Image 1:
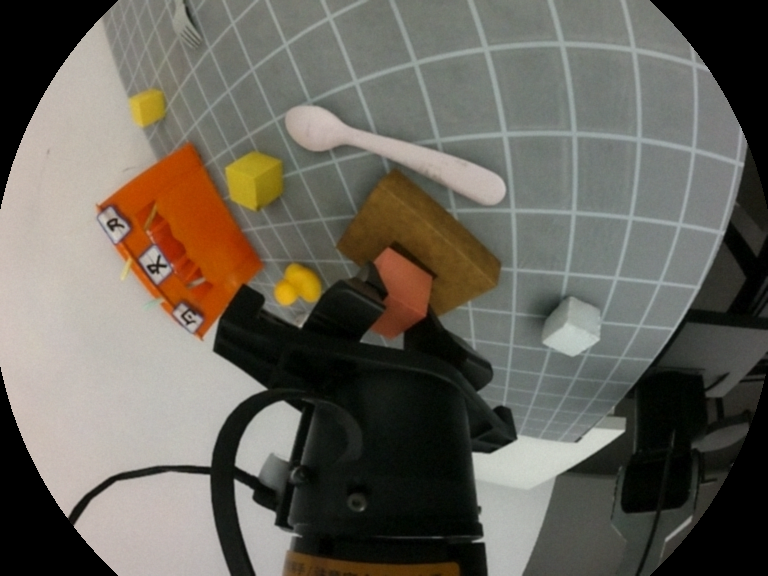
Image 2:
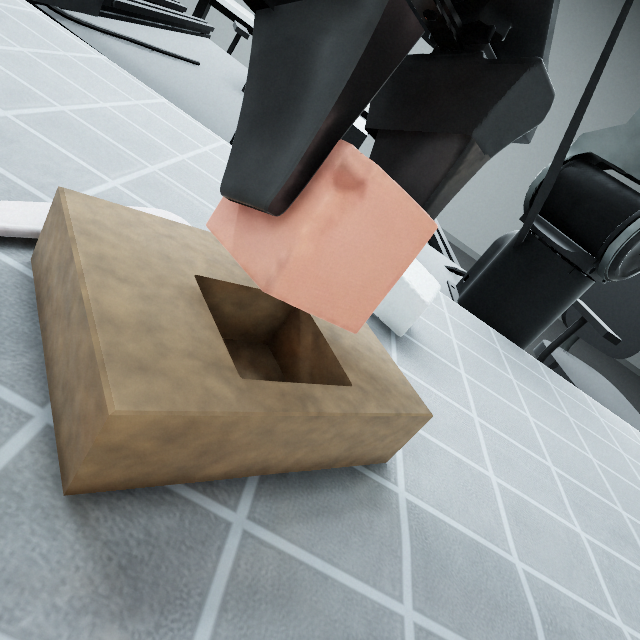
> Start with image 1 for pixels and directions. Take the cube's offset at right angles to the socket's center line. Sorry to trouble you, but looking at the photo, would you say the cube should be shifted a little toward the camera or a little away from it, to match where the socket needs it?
away

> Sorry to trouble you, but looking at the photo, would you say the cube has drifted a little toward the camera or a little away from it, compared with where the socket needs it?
toward

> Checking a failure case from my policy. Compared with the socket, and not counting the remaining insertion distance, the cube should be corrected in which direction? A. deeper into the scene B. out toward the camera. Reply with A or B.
A

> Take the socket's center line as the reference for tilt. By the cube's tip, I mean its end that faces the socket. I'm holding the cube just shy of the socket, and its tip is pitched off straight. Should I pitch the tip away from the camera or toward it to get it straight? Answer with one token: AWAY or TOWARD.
TOWARD

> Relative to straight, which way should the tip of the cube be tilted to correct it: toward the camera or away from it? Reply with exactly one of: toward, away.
toward

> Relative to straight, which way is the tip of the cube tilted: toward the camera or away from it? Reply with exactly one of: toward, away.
away

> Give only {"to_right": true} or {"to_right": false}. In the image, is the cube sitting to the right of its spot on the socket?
{"to_right": false}

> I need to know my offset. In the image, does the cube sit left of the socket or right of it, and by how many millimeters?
Left of it, 2.6 mm

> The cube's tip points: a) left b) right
a

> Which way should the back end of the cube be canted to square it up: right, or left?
It should be canted left.

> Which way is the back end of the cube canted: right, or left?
It's canted right.

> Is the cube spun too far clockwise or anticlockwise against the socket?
clockwise

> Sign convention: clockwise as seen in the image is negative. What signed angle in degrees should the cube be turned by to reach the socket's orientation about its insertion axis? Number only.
2

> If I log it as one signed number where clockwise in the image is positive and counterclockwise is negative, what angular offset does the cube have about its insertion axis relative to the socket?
2°
